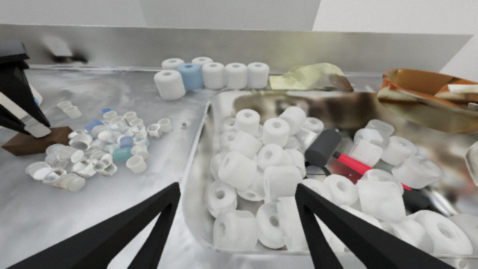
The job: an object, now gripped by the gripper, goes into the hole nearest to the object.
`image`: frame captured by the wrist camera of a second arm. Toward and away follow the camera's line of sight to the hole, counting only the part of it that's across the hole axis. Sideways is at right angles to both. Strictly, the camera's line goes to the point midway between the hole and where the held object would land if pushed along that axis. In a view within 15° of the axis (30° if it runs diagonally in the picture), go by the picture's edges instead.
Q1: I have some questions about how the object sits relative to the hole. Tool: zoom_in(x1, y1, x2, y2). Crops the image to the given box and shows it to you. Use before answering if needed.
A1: zoom_in(0, 80, 100, 180)
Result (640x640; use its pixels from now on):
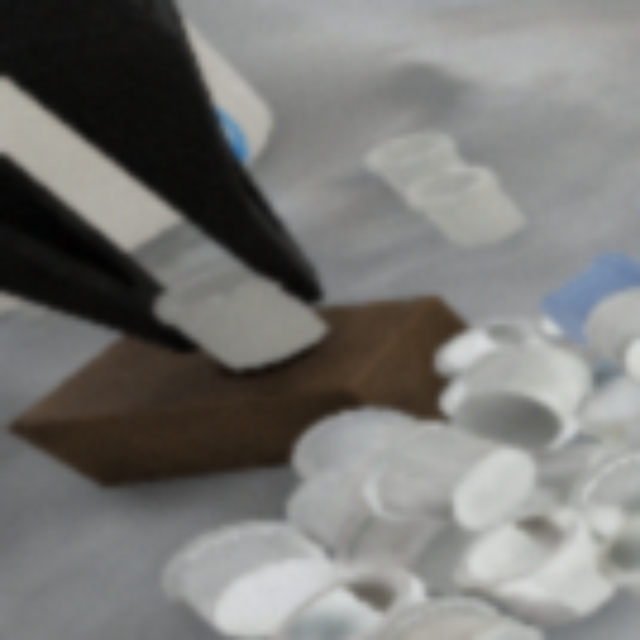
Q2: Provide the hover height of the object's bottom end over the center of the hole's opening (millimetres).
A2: 2.4
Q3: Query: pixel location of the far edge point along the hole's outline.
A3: (256, 338)
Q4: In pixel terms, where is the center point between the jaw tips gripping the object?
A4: (255, 314)
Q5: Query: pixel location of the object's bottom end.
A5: (279, 346)
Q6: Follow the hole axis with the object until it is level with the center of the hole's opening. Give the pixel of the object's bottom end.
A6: (289, 354)
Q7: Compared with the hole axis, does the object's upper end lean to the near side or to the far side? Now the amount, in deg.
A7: 7.0 deg to the far side
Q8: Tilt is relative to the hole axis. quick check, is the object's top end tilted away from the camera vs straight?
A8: yes
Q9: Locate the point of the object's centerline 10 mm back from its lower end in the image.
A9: (239, 312)
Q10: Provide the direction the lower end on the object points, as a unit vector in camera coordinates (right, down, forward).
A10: [0.08, 0.78, 0.63]
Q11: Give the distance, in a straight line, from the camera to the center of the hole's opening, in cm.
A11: 36.8 cm
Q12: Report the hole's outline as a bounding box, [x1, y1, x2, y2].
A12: [218, 325, 325, 378]
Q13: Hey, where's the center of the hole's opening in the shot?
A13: (273, 351)
